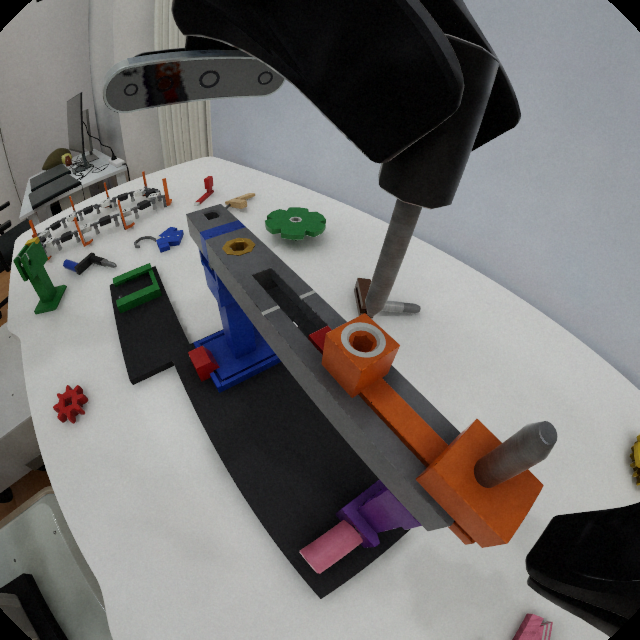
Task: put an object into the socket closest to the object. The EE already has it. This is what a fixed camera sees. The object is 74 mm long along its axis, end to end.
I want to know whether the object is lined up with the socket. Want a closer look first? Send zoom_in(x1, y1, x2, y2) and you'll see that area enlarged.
zoom_in(280, 250, 450, 420)
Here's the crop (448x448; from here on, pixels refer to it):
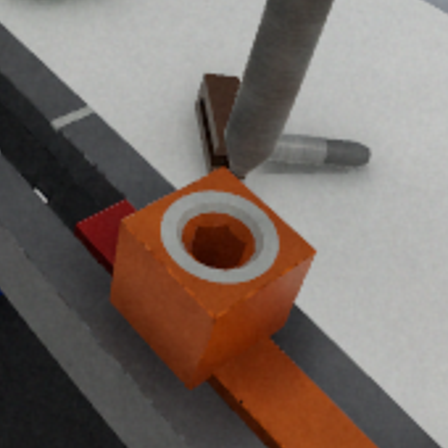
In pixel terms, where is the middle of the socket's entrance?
[220, 234]
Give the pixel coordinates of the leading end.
[239, 170]
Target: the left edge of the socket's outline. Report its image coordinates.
[180, 223]
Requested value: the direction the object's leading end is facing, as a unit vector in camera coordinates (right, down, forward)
[-0.12, 0.65, 0.75]
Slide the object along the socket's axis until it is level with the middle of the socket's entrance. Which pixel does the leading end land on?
[220, 234]
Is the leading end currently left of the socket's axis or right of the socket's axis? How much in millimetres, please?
Right, 0.1 mm
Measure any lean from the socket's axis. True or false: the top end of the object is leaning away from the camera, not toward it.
False
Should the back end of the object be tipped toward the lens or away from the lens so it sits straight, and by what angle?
Away from the lens, 2°
